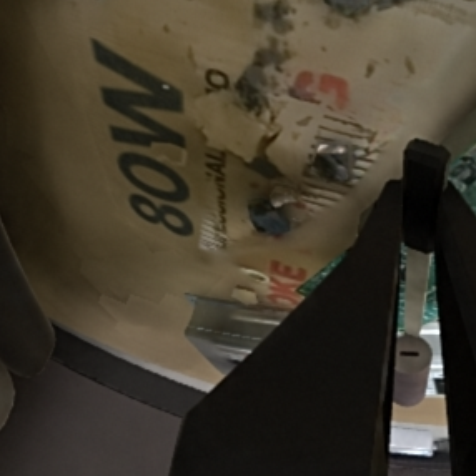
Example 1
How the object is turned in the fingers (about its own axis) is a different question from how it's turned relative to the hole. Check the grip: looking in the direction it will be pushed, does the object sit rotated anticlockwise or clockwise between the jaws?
It sits rotated clockwise between the jaws.
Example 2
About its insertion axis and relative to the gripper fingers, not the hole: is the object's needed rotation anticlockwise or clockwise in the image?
anticlockwise
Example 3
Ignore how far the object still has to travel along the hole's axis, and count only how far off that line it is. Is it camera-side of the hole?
No.
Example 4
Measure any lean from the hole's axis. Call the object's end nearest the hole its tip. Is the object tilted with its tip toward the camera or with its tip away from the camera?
It's tilted 5° with its tip away from the camera.
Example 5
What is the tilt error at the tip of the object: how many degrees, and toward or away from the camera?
5° away from the camera
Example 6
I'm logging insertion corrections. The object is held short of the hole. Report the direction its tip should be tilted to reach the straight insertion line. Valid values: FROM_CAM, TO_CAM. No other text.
TO_CAM
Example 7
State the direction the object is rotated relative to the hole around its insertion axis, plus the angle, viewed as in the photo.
clockwise, 20°
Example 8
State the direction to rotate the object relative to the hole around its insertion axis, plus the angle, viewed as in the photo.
counterclockwise, 20°
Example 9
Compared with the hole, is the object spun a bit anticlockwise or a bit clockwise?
clockwise
